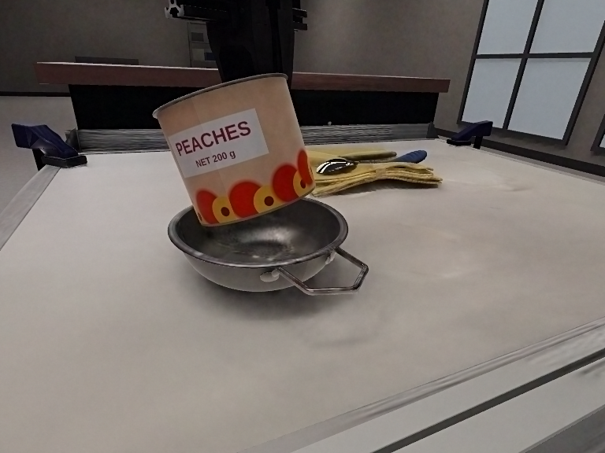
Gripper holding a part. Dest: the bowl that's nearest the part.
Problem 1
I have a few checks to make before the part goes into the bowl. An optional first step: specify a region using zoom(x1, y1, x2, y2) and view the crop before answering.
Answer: zoom(100, 50, 430, 380)
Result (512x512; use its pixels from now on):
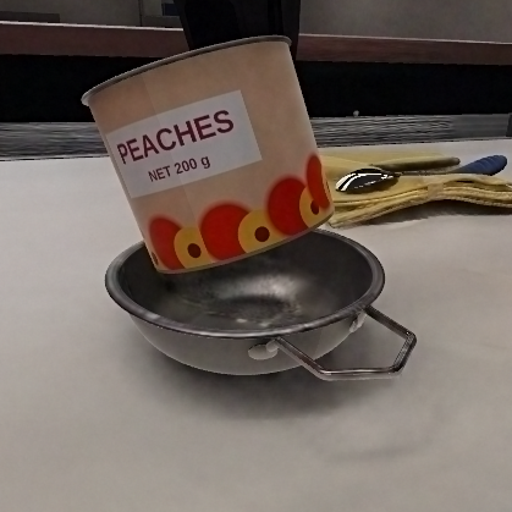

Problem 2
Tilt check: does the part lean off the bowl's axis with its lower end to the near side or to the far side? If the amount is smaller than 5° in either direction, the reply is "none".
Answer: near side

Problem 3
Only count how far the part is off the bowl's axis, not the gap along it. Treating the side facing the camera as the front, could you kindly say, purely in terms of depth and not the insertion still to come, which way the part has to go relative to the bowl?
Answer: Toward the back

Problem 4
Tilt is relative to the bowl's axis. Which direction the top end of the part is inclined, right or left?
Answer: It is inclined to the left.
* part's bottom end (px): x=246, y=236
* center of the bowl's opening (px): x=249, y=264
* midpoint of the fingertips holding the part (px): x=247, y=81
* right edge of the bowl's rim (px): x=371, y=263
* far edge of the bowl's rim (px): x=248, y=222
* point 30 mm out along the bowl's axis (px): x=248, y=183
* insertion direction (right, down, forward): [-0.04, 0.91, 0.42]
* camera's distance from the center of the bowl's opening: 19.5 cm
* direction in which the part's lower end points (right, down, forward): [0.29, 0.92, 0.28]
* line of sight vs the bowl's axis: 66°
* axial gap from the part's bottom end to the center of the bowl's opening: 13.3 mm
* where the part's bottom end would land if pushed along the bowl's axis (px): x=247, y=272
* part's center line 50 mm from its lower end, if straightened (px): x=244, y=82
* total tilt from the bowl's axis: 20°
